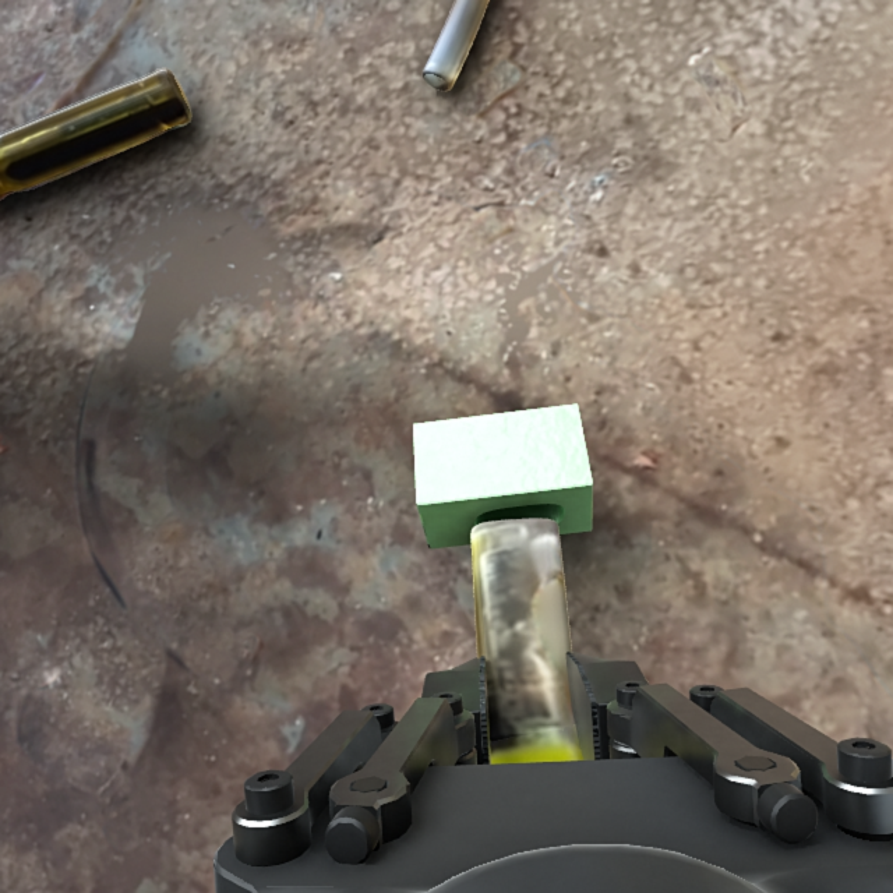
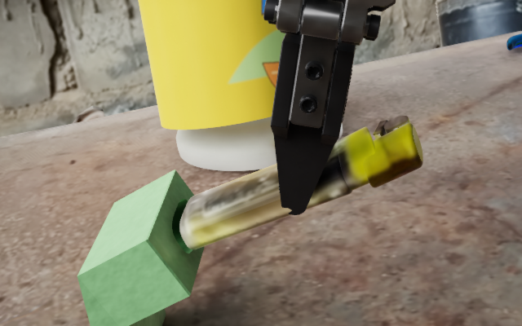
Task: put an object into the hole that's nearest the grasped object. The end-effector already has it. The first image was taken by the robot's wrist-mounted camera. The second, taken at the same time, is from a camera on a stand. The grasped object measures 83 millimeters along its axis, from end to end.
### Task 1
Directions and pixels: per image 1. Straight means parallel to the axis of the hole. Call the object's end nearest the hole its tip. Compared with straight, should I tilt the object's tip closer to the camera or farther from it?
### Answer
Farther from the camera.

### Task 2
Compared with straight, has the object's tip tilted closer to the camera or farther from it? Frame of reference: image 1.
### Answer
Closer to the camera.

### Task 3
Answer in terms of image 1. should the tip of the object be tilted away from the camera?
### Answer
yes

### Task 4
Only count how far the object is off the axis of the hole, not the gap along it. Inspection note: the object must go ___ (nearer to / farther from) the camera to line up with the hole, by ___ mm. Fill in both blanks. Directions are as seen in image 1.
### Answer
Farther from, 0.7 mm

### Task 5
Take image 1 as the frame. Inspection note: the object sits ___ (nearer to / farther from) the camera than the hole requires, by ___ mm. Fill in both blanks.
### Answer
Nearer to, 0.7 mm

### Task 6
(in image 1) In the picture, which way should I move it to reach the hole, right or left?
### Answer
right
